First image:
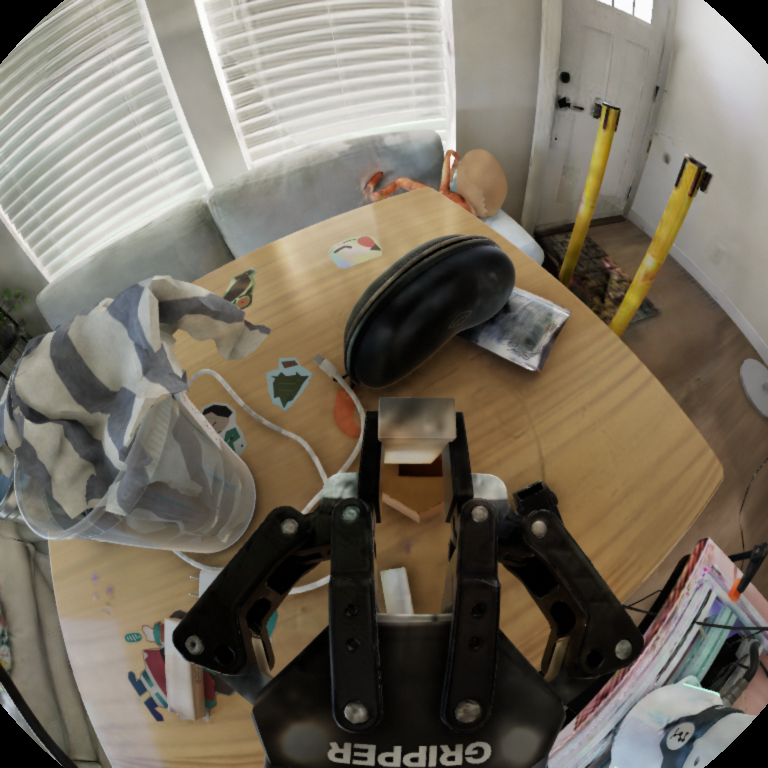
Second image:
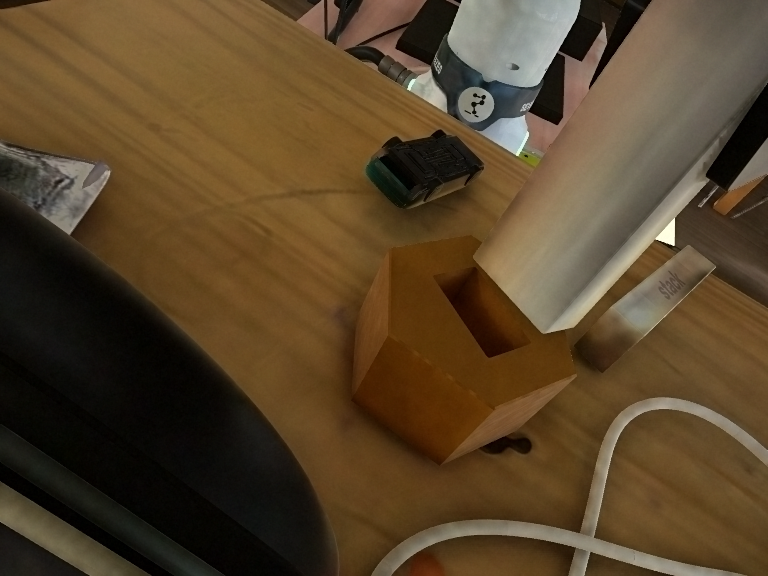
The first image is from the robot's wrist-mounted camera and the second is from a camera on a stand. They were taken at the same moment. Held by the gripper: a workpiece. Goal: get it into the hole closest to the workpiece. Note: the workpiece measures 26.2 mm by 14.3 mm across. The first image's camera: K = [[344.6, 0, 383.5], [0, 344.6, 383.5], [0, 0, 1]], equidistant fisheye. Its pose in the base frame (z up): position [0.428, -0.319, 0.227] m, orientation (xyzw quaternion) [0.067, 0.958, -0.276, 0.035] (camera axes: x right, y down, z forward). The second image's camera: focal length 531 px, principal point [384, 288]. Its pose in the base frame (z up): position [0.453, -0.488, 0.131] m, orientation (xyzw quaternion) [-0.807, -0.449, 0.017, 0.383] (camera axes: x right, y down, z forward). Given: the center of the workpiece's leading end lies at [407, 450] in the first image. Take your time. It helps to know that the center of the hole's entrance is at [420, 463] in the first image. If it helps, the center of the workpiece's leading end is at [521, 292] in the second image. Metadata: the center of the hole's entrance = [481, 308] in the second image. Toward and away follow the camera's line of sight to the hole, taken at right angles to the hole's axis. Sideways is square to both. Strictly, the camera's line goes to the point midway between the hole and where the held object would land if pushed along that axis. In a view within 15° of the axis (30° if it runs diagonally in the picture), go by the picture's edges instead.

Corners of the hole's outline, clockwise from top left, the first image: [397, 450], [444, 450], [444, 476], [396, 476]
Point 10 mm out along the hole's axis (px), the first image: [420, 457]
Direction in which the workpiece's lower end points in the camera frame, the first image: [0.02, 0.34, 0.94]
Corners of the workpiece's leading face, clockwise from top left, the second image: [470, 257], [504, 256], [573, 328], [542, 335]
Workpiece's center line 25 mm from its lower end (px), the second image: [587, 209]
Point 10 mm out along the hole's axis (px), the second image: [498, 285]
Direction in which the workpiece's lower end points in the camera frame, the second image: [-0.44, 0.72, 0.53]
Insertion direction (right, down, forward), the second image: [-0.32, 0.63, 0.71]
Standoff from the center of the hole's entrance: 16 mm
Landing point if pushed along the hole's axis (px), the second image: [490, 331]
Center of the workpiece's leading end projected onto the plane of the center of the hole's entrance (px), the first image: [408, 460]

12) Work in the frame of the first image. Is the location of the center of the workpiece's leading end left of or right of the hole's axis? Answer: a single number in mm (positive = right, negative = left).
-7

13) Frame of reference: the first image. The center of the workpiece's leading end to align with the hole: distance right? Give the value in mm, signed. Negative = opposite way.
7

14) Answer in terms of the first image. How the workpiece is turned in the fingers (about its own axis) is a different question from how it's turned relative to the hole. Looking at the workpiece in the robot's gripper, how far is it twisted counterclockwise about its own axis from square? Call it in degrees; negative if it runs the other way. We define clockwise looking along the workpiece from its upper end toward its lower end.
1

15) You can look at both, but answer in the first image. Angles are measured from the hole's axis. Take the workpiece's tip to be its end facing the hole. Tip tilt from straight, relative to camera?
12° away from the camera.

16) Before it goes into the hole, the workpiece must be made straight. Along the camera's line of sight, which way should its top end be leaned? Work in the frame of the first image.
Away from the camera

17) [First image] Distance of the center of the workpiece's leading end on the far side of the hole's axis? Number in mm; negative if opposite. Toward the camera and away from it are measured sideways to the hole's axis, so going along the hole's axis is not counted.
2

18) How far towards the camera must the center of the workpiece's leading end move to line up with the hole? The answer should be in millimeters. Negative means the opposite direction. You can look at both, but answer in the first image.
2

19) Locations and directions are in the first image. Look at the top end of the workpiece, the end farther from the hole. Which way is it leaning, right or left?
Right

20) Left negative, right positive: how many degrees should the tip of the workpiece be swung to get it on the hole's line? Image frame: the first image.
4°

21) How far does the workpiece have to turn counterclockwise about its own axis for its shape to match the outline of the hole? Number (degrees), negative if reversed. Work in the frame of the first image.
-2

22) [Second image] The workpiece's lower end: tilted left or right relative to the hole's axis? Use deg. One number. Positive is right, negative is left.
-1
